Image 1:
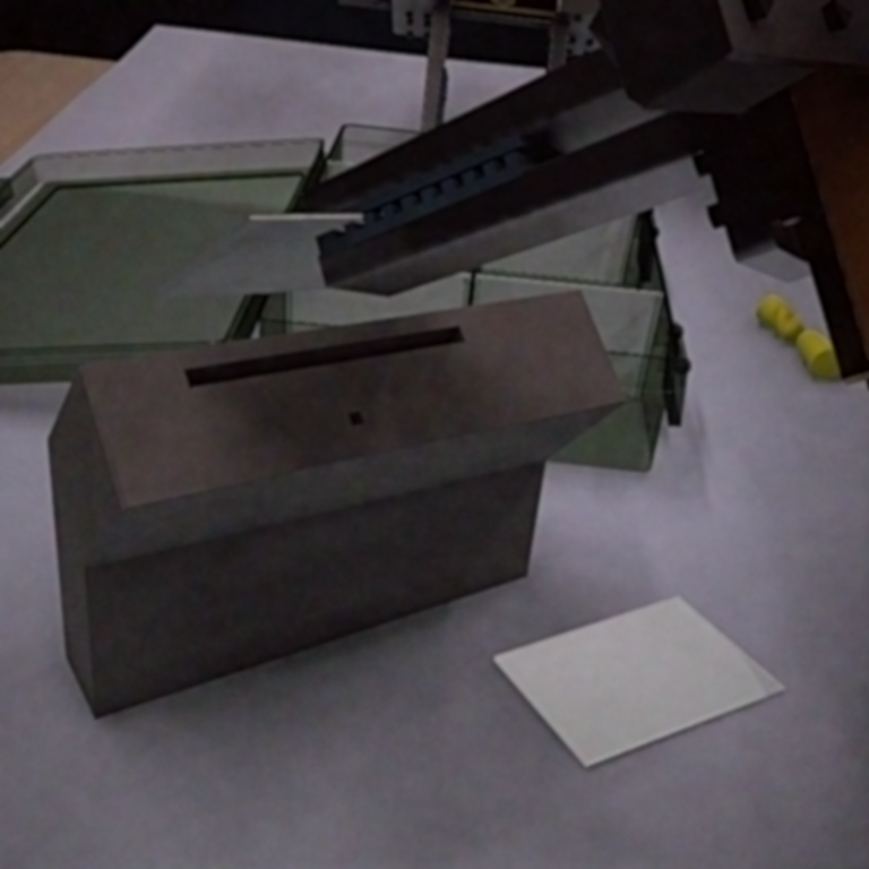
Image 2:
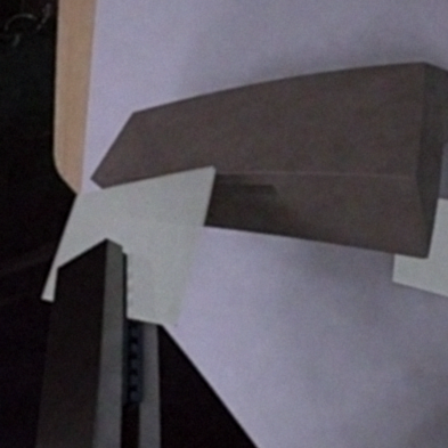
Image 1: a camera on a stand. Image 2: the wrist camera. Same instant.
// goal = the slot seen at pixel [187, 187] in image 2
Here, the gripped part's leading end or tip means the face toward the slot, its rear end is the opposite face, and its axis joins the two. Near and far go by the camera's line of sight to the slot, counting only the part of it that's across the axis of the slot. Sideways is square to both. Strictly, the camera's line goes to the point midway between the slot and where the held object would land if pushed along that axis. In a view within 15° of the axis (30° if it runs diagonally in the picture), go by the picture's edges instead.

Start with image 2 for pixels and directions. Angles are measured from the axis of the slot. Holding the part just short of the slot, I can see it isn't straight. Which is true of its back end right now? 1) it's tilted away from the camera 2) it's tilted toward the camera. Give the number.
2
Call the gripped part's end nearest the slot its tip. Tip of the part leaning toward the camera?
No
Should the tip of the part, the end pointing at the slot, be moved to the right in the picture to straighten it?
Yes
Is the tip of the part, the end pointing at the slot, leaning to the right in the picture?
No
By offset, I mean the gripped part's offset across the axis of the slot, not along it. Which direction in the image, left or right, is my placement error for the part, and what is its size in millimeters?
Left, 15.2 mm
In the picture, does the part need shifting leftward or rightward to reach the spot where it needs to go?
It needs shifting rightward.
